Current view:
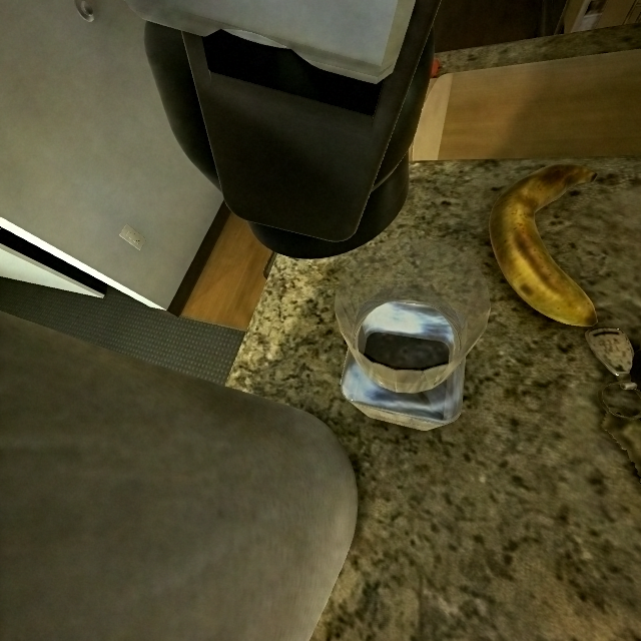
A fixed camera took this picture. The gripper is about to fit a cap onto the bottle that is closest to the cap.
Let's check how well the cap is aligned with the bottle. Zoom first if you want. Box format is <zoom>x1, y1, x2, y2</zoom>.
<zoom>190, 50, 580, 440</zoom>
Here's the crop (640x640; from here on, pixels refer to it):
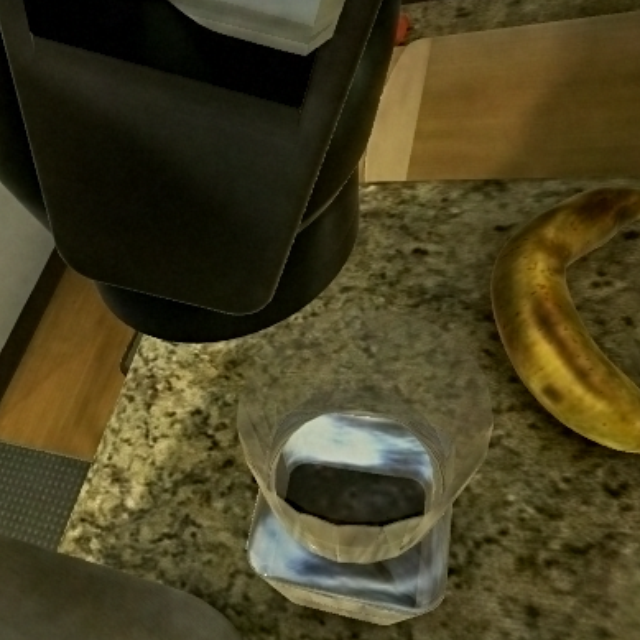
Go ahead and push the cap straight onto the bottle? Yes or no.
No. Move the cap 18.6 mm to the right and 28.9 mm nearer to the camera. Then push it straight on.
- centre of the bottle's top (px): (355, 403)
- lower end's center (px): (218, 231)
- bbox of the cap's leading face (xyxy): [94, 138, 359, 344]
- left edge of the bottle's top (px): (237, 424)
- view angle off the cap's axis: 50 degrees
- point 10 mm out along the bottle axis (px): (357, 374)
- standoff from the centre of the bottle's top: 18.7 mm
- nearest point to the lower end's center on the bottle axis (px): (359, 342)
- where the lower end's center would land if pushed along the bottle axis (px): (239, 302)
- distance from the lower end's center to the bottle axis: 34.3 mm
